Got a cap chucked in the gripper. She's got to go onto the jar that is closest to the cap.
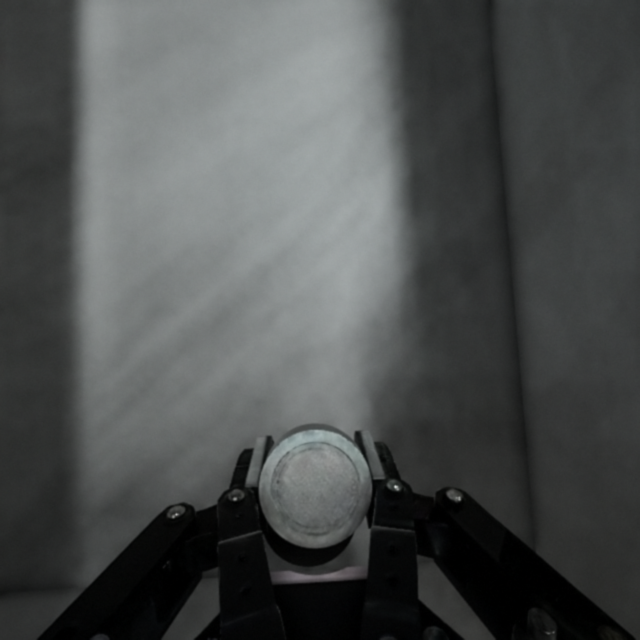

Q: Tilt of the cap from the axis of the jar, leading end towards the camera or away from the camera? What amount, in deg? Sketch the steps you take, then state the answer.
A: Leading end at (315, 476)
10 mm back along its center line: (315, 485)
If it were straight, that would be at (316, 486)
The difference has a component of 0.3 px towards the camera
At about 2.86 px/mm, that's 0.3 / 2.86 = 0.1 mm
Its rear end leans asin(0.1 / 10) = 1° that way, so its leading end points away from the camera
Answer: away, 1 degree
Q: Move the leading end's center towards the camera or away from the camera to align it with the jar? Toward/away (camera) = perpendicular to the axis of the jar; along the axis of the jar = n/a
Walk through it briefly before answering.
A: Leading end at (315, 476), jar at (309, 516)
Gap along the axis ≈ 13.4 mm
Pushed straight on, it lands at (314, 465)
Its miss has a component of 50.0 px towards the camera
Scale that way ≈ 2.45 px/mm
Offset = 50.0 / 2.45 = 20.4 mm
Answer: away
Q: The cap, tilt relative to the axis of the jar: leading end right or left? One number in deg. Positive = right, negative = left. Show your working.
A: Leading end at (315, 476)
10 mm back along its center line: (315, 485)
If it were straight, that would be at (316, 486)
The difference has a component of 0.3 px left
At about 2.78 px/mm, that's 0.3 / 2.78 = 0.1 mm
Its rear end leans asin(0.1 / 10) = 1° that way, so its leading end points right
Answer: +1
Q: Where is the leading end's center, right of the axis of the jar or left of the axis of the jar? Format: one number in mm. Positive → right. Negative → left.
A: +3.3
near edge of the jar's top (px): (306, 466)
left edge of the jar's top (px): (260, 520)
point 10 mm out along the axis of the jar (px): (309, 527)
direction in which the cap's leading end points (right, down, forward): [-0.03, 0.09, 1.00]
